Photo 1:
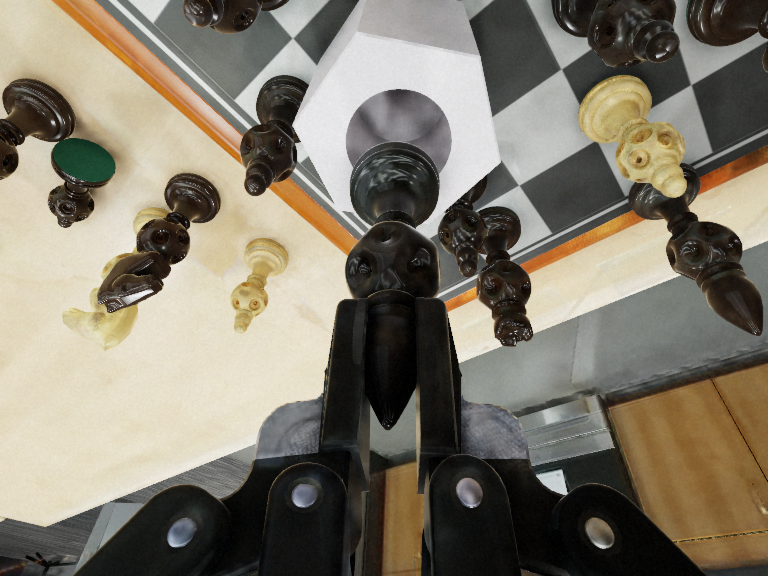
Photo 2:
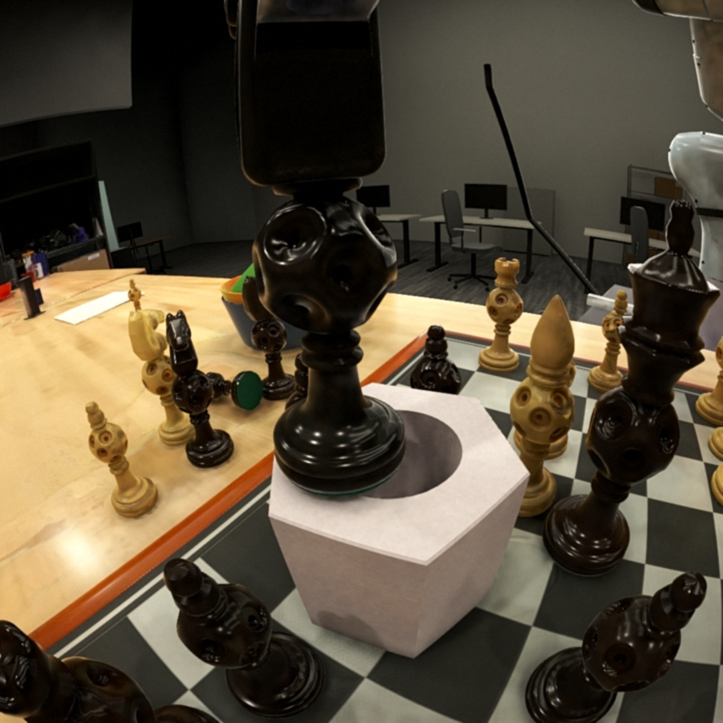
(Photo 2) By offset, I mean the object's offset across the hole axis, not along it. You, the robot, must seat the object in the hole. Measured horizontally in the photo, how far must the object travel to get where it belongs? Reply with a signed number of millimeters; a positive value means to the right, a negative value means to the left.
+12.7 mm
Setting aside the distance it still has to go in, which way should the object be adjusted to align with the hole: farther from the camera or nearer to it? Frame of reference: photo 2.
Farther
